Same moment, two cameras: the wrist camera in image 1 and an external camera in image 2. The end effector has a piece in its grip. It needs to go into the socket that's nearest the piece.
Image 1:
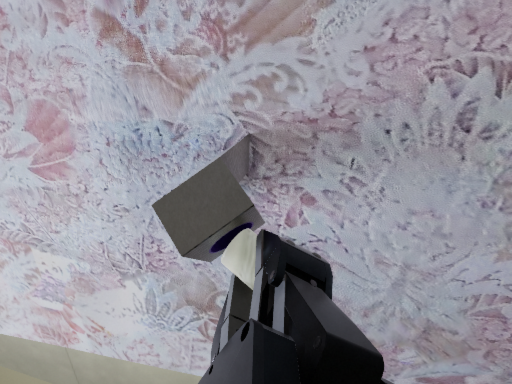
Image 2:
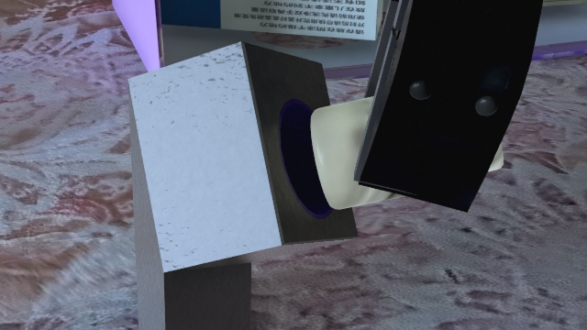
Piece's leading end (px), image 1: (234, 244)
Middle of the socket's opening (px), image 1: (231, 237)
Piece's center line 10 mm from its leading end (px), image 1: (247, 255)
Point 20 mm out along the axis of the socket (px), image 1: (250, 266)
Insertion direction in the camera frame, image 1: [-0.56, -0.77, 0.31]
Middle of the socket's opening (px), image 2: (308, 158)
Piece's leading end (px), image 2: (321, 160)
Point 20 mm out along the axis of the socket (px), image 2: (380, 139)
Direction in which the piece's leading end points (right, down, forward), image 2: [-0.97, 0.20, 0.16]
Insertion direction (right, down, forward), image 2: [-0.88, 0.23, 0.42]
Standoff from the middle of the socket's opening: 3.8 mm
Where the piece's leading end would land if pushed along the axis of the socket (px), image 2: (307, 164)
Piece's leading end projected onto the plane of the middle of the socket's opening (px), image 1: (230, 239)
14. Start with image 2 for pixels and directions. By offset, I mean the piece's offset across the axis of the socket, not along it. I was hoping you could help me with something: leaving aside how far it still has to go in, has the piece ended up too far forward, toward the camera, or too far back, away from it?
forward
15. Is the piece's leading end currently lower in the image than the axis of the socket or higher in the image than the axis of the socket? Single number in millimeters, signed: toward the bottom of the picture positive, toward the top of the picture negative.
1.3
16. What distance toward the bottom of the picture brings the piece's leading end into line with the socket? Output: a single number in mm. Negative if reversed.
-1.3
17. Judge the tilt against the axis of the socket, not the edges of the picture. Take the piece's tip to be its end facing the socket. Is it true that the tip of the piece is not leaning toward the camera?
No
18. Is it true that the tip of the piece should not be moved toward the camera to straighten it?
Yes
